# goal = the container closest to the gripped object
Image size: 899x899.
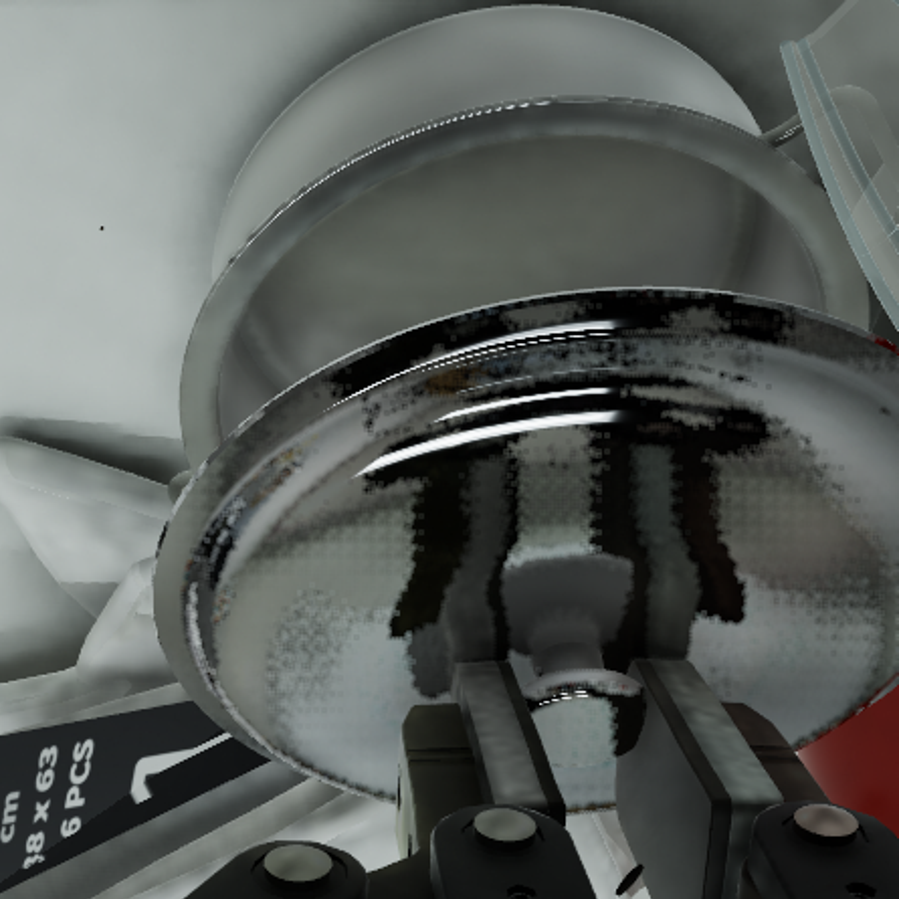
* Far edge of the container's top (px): (559, 612)
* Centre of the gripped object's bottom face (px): (558, 602)
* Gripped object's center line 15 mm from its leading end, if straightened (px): (579, 704)

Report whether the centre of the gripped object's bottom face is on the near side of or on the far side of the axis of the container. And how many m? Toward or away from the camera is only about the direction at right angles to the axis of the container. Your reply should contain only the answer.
Near side, 0.015 m

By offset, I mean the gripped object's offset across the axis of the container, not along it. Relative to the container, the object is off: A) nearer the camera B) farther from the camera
A

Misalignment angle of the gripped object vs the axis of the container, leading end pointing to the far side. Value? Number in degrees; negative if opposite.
-2

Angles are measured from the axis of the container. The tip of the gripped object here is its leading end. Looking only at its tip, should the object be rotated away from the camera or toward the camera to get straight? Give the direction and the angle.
Away from the camera, 2°
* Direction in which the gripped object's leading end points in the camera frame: [0.01, -0.82, 0.58]
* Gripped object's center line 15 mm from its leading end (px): (573, 707)

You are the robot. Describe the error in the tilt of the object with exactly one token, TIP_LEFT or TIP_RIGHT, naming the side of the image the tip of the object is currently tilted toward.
TIP_RIGHT

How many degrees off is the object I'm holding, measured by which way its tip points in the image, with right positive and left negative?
3°
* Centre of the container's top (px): (516, 407)
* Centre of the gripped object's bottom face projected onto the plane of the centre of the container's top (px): (501, 331)
